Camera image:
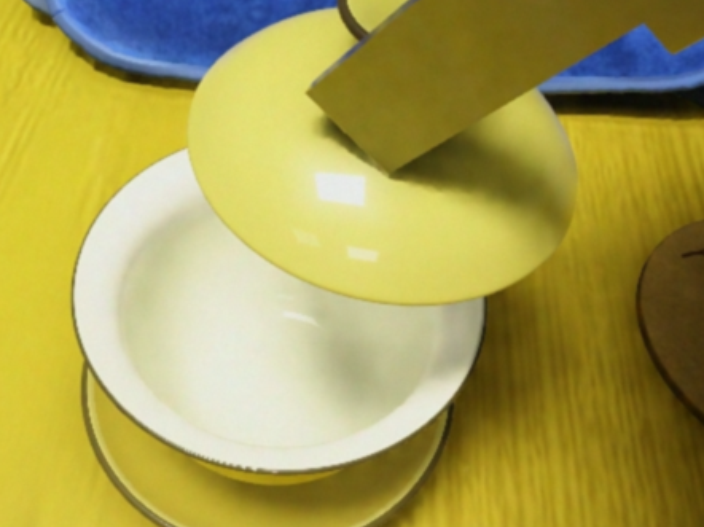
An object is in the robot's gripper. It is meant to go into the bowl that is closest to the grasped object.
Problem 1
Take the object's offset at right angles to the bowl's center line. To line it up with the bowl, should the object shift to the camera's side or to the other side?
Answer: the camera's side

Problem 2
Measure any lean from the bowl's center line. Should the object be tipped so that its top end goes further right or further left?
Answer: left

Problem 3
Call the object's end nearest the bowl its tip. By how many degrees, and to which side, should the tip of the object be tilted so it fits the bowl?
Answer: 3° to the right

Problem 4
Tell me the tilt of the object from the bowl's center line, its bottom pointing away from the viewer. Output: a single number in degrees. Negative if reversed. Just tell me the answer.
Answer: 0

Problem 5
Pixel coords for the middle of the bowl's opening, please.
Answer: (284, 275)

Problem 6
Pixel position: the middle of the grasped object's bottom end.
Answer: (385, 143)

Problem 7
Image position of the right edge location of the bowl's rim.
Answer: (479, 303)

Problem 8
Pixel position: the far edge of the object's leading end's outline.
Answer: (397, 24)

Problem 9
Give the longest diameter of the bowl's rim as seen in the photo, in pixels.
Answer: 392

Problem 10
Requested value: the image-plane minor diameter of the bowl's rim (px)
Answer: 322

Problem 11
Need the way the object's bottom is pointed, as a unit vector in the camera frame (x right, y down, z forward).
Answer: [-0.15, 0.63, 0.77]

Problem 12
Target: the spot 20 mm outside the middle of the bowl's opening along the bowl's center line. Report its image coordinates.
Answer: (290, 217)

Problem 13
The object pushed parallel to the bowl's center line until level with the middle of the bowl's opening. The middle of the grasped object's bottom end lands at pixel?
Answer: (361, 257)
